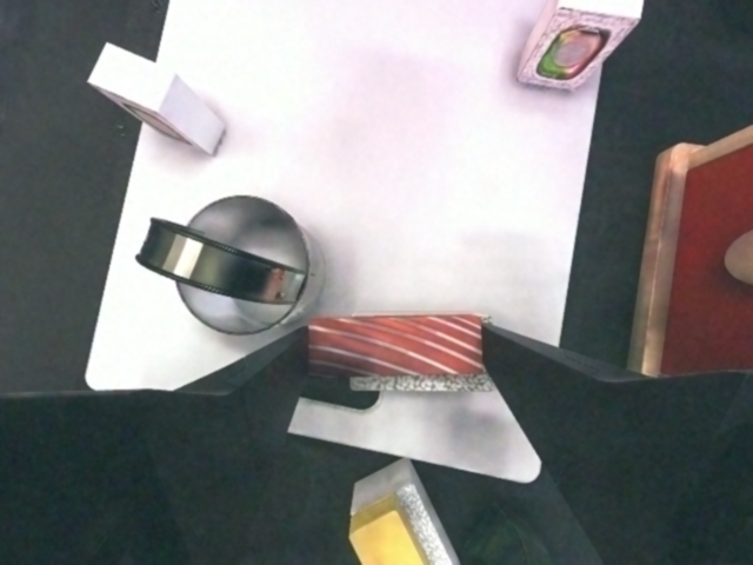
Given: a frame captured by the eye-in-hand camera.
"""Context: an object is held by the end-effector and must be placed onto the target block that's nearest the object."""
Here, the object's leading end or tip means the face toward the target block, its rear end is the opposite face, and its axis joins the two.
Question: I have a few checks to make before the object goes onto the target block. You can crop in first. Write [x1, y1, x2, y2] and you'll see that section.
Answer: [190, 160, 560, 530]
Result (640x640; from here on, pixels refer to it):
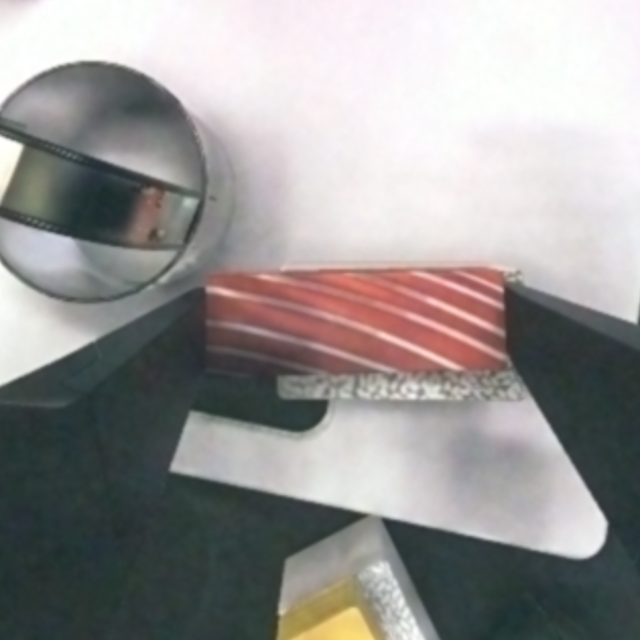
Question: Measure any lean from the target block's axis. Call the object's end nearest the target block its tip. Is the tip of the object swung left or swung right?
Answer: It's swung left.
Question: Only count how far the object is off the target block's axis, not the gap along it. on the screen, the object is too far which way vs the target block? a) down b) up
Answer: b
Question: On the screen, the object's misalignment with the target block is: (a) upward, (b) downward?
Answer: (a) upward
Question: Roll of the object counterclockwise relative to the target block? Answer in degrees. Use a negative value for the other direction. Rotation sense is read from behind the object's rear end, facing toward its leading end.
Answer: 1
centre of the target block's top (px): [400, 334]
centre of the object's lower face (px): [353, 313]
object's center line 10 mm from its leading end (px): [358, 322]
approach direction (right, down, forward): [0.03, 0.04, 1.00]
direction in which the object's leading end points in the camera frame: [-0.05, 0.05, 1.00]
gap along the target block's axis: 5.3 mm
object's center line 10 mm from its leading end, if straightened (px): [355, 322]
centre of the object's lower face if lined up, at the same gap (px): [403, 339]
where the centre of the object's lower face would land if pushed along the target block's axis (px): [352, 310]
